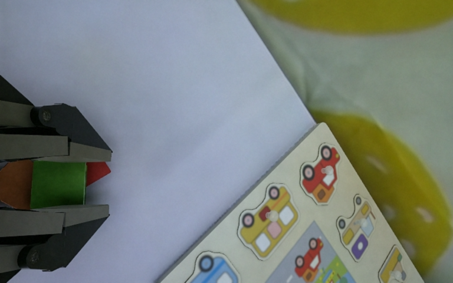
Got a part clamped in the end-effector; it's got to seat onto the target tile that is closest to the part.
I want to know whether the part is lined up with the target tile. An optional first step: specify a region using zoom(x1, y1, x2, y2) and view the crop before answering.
zoom(10, 120, 110, 220)
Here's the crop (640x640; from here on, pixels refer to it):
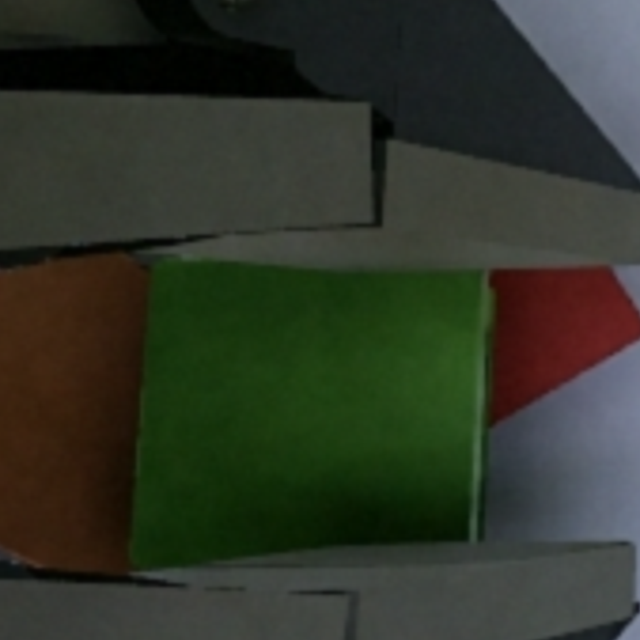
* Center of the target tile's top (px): (335, 422)
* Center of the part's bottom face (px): (321, 408)
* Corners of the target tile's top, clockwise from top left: (179, 280), (497, 284), (483, 556), (157, 573)
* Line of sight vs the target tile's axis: 2°
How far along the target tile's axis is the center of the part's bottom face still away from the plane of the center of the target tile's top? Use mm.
Can't tell exactly when looking along the axis: roughly 9 to 29 mm. A side view would settle it.
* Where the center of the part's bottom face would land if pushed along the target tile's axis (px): (326, 411)
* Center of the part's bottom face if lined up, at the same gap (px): (331, 420)
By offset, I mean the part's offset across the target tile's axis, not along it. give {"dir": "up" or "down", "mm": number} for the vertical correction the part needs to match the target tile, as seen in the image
{"dir": "down", "mm": 1.0}
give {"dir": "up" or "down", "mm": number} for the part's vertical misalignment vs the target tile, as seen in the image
{"dir": "up", "mm": 1.0}
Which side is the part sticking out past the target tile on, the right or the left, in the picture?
left
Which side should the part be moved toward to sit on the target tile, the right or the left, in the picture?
right
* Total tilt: 14°
